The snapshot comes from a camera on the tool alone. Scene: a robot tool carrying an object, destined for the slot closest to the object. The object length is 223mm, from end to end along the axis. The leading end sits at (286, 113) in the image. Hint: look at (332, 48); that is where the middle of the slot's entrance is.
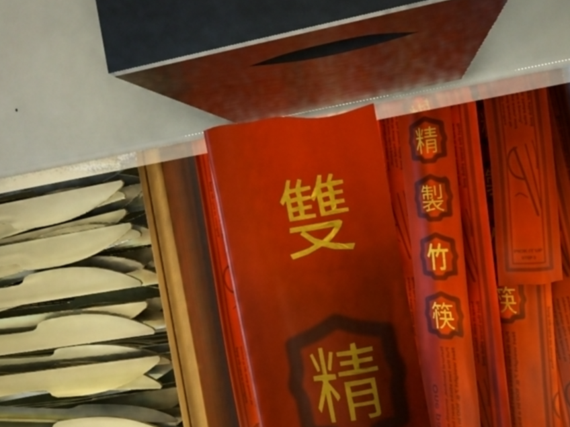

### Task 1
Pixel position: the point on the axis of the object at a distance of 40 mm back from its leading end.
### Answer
(332, 362)
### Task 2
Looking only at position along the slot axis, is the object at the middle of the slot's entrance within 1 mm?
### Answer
no
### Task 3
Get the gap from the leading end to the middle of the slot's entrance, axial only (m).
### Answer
0.011 m
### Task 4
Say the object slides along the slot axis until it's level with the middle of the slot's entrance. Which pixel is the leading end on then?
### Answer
(273, 42)
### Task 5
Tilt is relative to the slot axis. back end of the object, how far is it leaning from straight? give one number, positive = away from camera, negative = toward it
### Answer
+4°
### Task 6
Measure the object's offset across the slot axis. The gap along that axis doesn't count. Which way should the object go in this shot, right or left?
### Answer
It should go right.
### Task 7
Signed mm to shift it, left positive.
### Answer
-9 mm
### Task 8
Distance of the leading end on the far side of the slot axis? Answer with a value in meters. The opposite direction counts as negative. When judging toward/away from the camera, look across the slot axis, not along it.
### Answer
-0.010
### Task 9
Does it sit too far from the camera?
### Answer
No.
